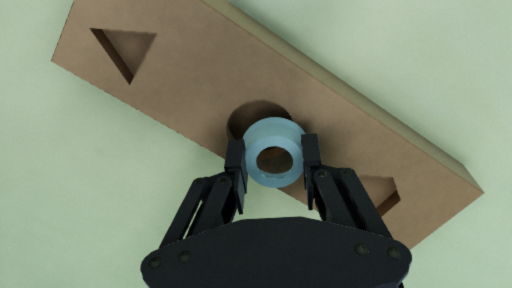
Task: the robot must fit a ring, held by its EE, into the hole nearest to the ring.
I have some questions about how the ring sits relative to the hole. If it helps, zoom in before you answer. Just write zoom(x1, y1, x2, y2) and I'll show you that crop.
zoom(190, 60, 370, 240)
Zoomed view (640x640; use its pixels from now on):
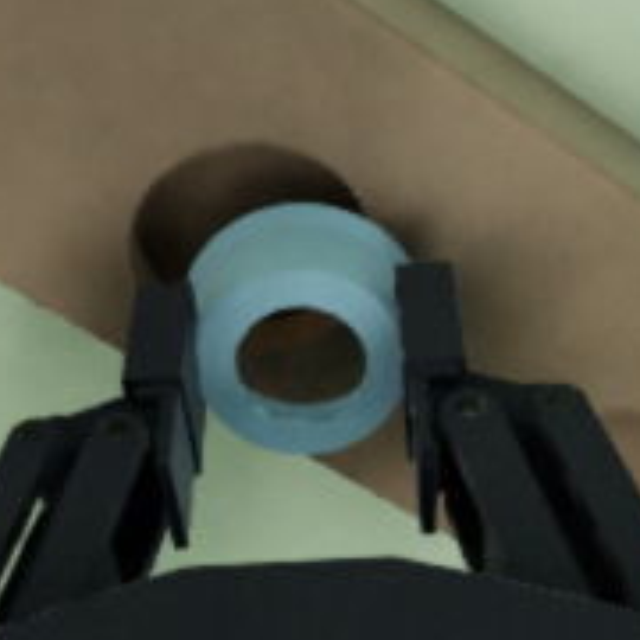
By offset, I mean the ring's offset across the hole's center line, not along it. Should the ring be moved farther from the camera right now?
No
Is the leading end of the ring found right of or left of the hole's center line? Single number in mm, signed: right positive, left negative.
+8.0
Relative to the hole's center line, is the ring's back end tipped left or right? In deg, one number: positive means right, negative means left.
-1
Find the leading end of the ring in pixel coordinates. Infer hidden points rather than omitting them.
[302, 314]
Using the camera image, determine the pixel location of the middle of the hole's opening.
[250, 253]
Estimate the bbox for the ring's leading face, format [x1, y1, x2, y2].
[182, 202, 423, 417]
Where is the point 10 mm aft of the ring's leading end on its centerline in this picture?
[301, 346]
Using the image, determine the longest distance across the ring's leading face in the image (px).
241
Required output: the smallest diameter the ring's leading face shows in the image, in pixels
214
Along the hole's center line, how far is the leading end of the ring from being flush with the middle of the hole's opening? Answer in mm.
6.9 mm
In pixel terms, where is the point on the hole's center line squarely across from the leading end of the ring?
[248, 277]
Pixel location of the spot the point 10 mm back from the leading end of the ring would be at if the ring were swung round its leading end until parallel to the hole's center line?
[302, 352]
